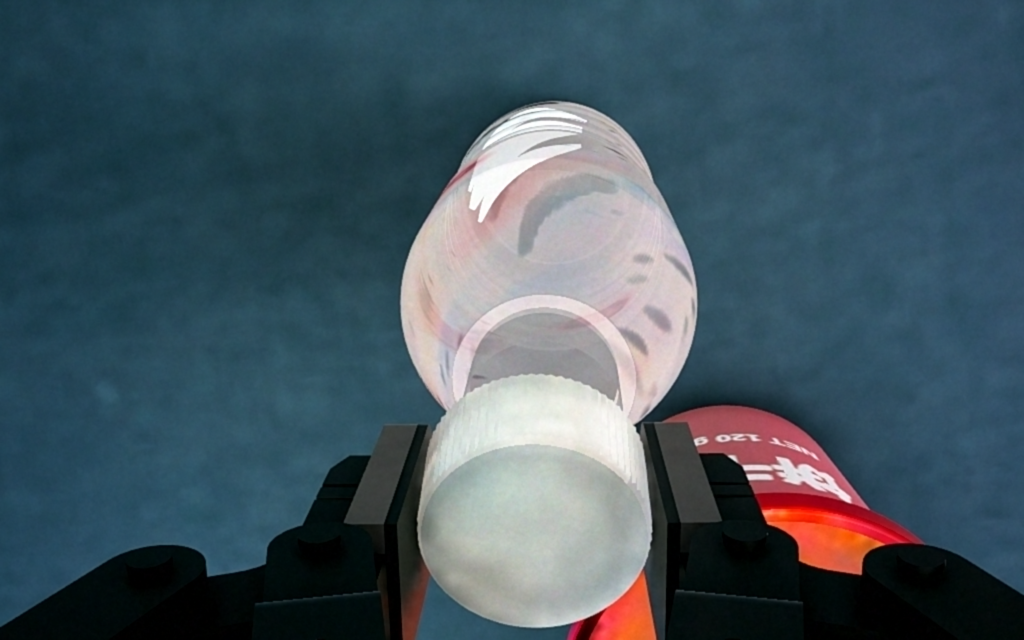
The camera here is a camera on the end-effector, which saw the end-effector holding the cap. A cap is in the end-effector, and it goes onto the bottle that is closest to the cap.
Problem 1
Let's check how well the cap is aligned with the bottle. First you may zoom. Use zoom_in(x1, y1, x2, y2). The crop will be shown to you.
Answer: zoom_in(320, 250, 710, 640)
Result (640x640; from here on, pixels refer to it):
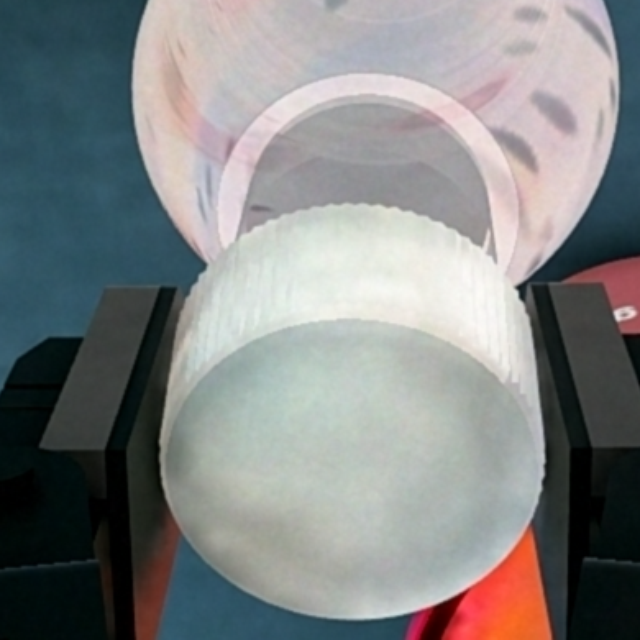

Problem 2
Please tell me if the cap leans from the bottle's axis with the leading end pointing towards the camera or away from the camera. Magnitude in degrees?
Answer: towards, 11°

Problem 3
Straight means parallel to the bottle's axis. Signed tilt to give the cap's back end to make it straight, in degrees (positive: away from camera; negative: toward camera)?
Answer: -11°

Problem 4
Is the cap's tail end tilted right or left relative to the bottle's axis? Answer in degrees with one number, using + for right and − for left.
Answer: 1

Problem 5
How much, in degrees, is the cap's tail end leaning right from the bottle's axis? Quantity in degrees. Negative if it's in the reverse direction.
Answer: 1

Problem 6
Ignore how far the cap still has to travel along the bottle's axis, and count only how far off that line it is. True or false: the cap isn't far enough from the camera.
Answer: False

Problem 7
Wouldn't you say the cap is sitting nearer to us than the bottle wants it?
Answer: No
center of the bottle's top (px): [367, 221]
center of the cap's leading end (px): [353, 357]
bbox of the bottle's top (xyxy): [216, 75, 518, 361]
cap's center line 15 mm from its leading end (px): [351, 457]
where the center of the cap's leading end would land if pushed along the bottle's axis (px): [360, 250]
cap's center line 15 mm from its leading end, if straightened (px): [349, 428]
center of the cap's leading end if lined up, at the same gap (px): [361, 325]
